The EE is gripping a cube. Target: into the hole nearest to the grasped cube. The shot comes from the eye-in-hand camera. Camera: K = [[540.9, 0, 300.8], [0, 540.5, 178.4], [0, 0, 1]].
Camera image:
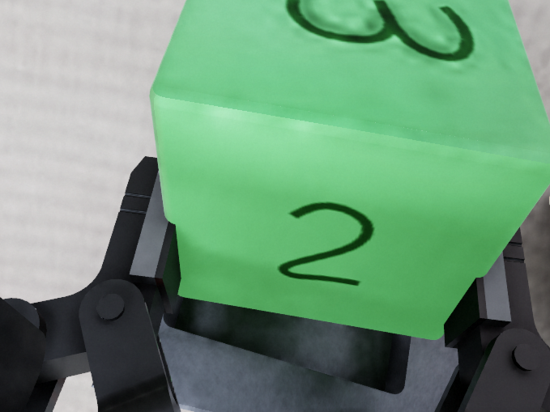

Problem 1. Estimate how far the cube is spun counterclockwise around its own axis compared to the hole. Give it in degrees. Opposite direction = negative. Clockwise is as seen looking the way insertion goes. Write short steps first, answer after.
Across its leading end, its midline runs from (198, 197) to (429, 226)
Matched to the hole, that would run from (201, 187) to (429, 237)
So it's rolled about 6° counterclockwise
=> 6

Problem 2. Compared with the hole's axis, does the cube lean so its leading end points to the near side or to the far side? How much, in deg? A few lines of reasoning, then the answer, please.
If it were straight, the cube would be seen about 20° from end-on
It's seen about 38° from end-on
Its tail end leans 38 - 20 = 18° to the far side, so its leading end points to the near side
=> 18 degrees to the near side

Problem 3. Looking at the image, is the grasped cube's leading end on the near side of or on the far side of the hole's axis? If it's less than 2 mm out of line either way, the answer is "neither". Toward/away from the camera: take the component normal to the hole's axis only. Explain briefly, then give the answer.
Leading end at (314, 211), hole at (307, 240)
Gap along the axis ≈ 13.3 mm
Pushed straight in, it lands at (310, 225)
Its miss has a component of 14.7 px to the far side
Scale that way ≈ 2.95 px/mm
Offset = 14.7 / 2.95 = 5.0 mm
=> Far side

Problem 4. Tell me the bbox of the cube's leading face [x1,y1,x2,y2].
[169, 114, 441, 342]

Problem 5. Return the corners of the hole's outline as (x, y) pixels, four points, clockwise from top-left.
(227, 111), (434, 159), (403, 394), (156, 335)

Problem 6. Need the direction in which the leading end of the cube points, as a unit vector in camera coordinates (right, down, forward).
[-0.11, 0.65, 0.75]
